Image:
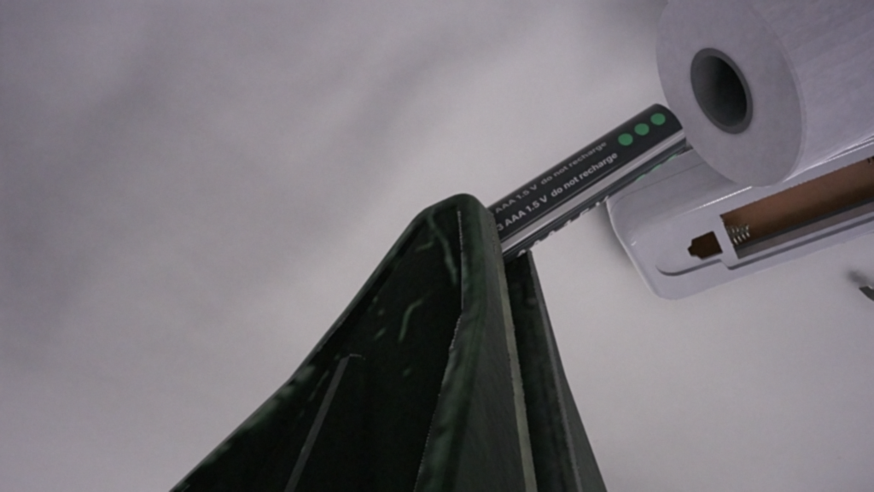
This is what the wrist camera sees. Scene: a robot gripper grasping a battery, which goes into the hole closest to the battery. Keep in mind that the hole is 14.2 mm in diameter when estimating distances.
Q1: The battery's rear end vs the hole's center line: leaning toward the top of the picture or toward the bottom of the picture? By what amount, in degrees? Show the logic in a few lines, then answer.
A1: Leading end at (668, 126)
30 mm back along its center line: (532, 212)
If it were straight, that would be at (523, 199)
The difference has a component of 15.7 px toward the bottom of the picture
At about 5.64 px/mm, that's 15.7 / 5.64 = 2.8 mm
Its rear end leans asin(2.8 / 30) = 5° that way, so its leading end points toward the top of the picture
Final answer: Down, 5°
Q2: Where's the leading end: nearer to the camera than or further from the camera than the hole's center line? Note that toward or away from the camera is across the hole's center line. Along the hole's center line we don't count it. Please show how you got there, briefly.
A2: Leading end at (668, 126), hole at (720, 91)
Gap along the axis ≈ 13.2 mm
Pushed straight in, it lands at (730, 96)
Its miss has a component of 7.1 px nearer to the camera
Scale that way ≈ 3.15 px/mm
Offset = 7.1 / 3.15 = 2.3 mm
Final answer: Nearer
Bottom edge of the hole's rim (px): (736, 126)
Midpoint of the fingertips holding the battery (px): (424, 258)
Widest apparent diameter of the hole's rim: 76 px
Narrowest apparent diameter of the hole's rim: 44 px
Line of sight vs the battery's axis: 62°
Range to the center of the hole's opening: 13.7 cm
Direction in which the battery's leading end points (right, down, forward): [0.84, -0.53, 0.11]
